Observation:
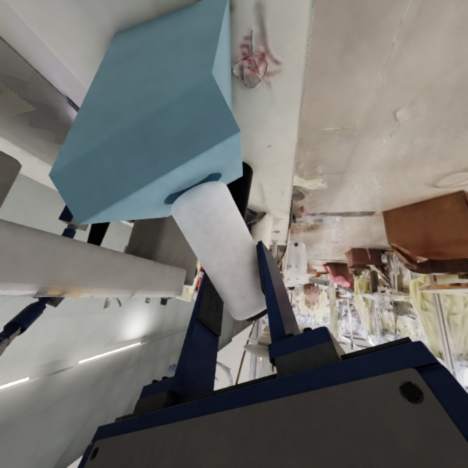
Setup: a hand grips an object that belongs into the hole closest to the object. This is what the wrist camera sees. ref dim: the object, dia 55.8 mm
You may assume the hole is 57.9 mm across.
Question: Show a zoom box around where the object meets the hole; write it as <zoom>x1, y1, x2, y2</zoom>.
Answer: <zoom>40, 150, 280, 390</zoom>
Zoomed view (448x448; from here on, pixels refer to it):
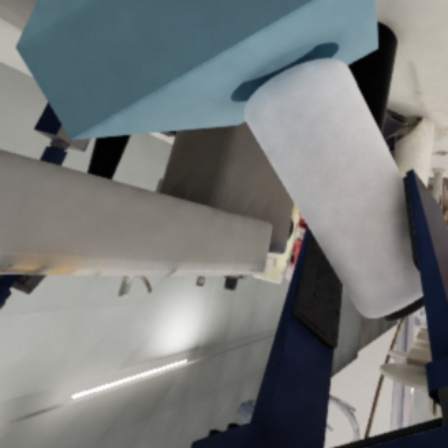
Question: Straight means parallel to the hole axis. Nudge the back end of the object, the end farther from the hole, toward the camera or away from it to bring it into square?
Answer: Away from it
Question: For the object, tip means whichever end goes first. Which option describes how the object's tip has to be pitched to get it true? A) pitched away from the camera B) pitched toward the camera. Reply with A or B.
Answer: B
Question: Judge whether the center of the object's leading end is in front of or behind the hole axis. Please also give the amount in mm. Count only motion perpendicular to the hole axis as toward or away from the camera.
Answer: Can't tell exactly from this view: probably between 4 mm in front and 9 mm behind. A closer look or another angle would help.
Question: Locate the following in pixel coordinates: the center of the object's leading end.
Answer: [295, 89]
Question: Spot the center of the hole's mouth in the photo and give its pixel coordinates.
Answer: [286, 73]
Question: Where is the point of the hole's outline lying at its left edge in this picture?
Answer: [232, 101]
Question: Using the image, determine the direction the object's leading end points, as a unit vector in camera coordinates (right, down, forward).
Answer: [-0.48, -0.87, 0.13]
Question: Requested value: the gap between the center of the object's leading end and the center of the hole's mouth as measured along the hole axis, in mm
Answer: 8 mm
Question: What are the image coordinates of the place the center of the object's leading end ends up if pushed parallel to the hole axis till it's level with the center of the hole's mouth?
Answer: [286, 73]
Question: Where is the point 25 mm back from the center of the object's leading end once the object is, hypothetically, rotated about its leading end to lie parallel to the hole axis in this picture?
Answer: [319, 134]
